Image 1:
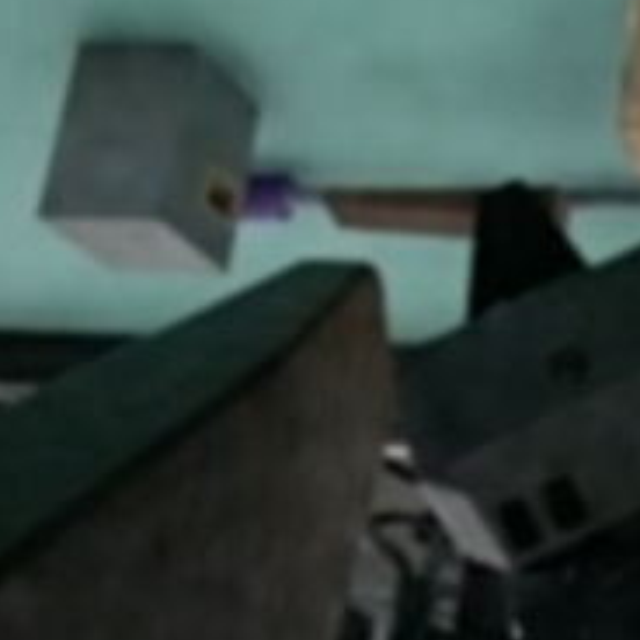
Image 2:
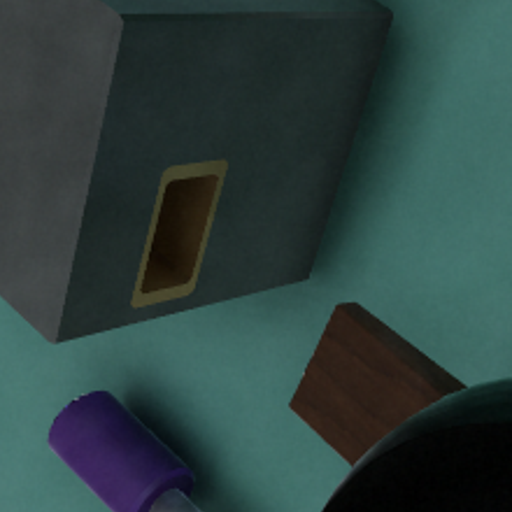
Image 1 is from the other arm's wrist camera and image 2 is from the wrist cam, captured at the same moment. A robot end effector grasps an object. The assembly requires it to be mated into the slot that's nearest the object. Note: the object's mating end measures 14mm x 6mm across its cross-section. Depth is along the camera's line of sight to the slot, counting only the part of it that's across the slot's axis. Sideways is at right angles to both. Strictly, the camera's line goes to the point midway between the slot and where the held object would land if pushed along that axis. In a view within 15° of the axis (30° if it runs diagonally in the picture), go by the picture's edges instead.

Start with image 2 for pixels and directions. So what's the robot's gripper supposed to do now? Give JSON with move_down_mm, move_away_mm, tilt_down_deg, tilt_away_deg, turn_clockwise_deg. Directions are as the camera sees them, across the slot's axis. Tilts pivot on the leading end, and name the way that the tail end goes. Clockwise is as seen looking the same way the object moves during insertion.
{"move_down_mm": -0.3, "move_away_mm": 3.5, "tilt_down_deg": 0, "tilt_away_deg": -1, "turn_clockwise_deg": -9}
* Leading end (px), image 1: (330, 209)
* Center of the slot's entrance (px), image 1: (221, 197)
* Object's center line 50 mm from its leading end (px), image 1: (545, 215)
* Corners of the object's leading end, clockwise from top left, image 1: (323, 188), (340, 216), (336, 230), (319, 202)
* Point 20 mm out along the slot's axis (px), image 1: (304, 199)
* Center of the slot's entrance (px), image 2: (179, 234)
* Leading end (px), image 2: (319, 353)
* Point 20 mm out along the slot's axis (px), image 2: (289, 325)
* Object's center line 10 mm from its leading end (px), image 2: (383, 407)
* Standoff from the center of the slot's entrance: 27 mm
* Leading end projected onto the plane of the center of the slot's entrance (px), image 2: (163, 224)
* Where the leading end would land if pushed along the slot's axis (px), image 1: (215, 206)
